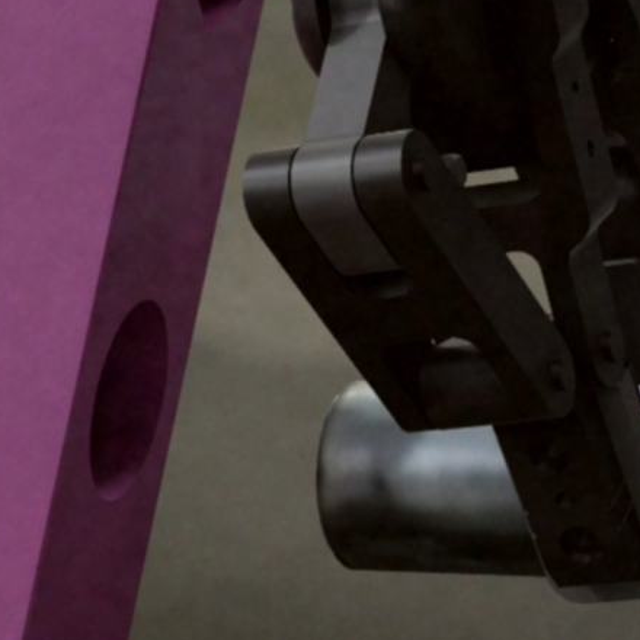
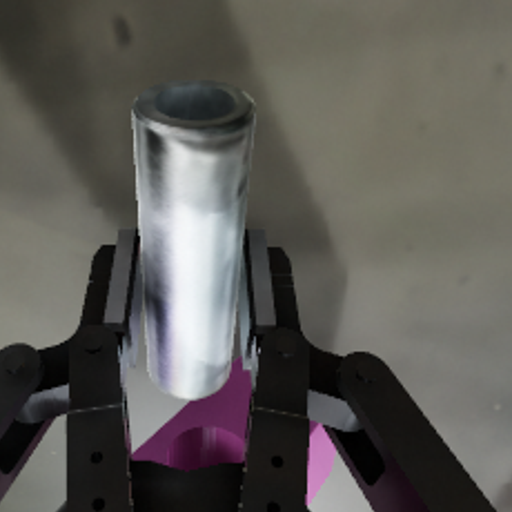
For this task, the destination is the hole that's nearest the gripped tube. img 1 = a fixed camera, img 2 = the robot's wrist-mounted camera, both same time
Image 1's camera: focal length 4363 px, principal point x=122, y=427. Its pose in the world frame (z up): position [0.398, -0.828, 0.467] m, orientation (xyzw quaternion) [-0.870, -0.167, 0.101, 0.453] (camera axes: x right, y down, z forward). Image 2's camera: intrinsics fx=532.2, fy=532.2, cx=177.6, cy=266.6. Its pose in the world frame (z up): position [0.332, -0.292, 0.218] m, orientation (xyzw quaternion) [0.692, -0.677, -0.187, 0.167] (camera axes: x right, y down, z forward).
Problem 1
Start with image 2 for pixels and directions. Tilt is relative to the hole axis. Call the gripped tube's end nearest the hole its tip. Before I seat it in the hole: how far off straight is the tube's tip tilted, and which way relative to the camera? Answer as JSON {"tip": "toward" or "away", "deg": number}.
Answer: {"tip": "away", "deg": 12}
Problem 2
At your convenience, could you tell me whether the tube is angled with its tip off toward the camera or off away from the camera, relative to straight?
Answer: Away
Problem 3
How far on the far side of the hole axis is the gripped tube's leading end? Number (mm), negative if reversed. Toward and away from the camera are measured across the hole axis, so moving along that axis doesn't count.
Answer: 11
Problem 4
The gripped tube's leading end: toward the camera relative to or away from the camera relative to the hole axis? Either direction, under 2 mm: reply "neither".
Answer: Away
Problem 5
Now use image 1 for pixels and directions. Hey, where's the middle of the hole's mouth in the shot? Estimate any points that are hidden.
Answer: x=129, y=400
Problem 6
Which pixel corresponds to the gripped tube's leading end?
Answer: x=350, y=475
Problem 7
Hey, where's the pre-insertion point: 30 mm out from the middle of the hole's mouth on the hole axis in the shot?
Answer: x=306, y=438
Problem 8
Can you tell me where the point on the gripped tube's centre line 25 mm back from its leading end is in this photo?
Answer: x=497, y=479
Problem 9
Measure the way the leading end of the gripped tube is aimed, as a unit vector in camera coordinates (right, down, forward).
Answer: [-0.90, -0.02, 0.43]
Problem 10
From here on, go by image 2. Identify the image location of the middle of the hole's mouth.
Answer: x=209, y=458
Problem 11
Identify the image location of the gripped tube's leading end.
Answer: x=189, y=366
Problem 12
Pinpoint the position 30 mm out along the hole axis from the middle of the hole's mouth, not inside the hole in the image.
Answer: x=212, y=398
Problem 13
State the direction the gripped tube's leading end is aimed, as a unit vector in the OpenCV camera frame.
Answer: [0.00, 0.75, 0.66]
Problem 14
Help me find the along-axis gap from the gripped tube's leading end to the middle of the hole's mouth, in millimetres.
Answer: 34 mm
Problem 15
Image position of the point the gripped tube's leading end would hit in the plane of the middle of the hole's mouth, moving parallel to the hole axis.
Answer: x=187, y=434
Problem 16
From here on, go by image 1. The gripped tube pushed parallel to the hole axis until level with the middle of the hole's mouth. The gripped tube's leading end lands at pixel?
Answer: x=151, y=432
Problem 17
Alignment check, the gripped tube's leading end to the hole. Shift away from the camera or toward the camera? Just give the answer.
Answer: Toward
